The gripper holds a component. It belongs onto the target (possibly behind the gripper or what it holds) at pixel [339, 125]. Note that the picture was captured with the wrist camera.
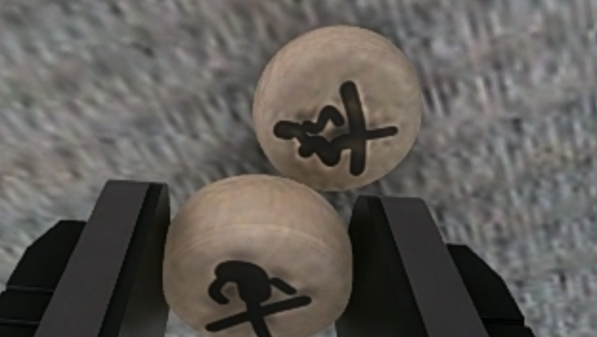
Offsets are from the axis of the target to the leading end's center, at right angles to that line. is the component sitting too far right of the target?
no
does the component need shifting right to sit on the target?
yes
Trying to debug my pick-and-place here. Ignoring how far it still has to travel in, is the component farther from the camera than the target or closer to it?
Farther
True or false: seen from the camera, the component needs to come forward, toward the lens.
True
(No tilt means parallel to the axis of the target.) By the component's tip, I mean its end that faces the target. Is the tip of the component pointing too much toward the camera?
Yes
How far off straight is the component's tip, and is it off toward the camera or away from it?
10°, toward the camera
